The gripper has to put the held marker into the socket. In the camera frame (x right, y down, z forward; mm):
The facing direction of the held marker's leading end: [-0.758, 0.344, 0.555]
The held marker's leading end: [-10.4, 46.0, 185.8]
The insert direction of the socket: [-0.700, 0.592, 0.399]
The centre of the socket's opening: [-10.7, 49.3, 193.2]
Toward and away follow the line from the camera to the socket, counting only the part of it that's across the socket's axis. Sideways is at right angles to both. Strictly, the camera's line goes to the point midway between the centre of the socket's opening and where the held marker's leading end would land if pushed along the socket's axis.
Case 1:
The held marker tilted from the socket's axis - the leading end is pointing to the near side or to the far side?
far side
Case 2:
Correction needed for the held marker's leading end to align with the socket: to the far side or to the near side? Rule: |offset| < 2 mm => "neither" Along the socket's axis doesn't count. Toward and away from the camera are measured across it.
far side
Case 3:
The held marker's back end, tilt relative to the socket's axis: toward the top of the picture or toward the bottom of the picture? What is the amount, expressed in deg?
down, 15°
